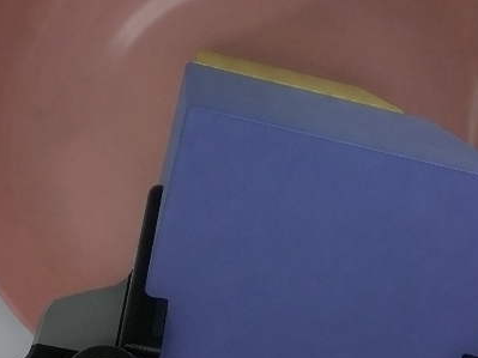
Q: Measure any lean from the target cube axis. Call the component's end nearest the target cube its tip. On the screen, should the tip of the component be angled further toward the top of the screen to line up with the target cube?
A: No
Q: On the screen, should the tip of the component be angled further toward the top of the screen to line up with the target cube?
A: No
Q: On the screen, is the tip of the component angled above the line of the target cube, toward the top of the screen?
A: Yes
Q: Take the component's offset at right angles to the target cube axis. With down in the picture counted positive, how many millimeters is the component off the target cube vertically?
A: -2.6 mm
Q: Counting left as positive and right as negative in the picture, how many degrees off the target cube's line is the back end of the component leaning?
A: -2°
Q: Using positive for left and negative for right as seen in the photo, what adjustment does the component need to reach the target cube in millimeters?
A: -1.3 mm
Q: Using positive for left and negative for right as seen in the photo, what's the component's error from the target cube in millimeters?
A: +1.3 mm
